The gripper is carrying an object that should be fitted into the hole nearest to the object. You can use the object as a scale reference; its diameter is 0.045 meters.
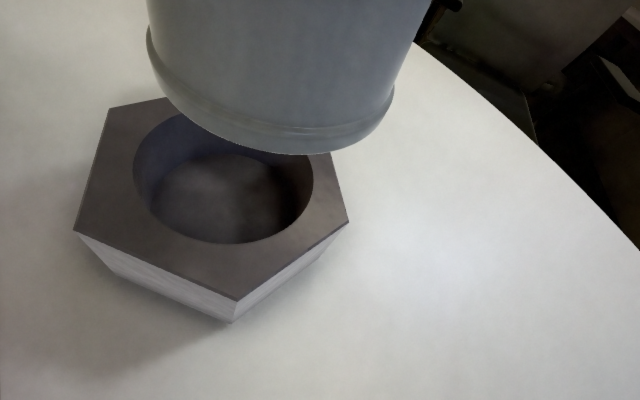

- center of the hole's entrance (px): (233, 165)
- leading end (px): (280, 73)
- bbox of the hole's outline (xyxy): [132, 108, 313, 243]
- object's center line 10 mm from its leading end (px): (288, 20)
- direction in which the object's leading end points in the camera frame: [-0.24, 0.52, 0.82]
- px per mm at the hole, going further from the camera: 2.6
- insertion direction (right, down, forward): [-0.31, 0.53, 0.79]
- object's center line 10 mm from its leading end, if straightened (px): (292, 20)
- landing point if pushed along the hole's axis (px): (259, 172)
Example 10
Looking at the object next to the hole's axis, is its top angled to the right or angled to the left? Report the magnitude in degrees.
left, 3.9 deg
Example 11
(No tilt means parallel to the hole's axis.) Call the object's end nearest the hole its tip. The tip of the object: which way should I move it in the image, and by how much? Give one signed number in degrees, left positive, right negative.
3.9°
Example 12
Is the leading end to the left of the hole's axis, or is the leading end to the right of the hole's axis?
right
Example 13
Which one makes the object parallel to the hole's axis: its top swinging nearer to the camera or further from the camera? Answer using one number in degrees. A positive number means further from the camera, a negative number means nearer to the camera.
1.0
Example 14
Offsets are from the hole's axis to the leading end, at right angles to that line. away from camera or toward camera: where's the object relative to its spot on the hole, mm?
toward camera, 1.0 mm
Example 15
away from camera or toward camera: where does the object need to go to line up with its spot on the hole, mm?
away from camera, 1.0 mm
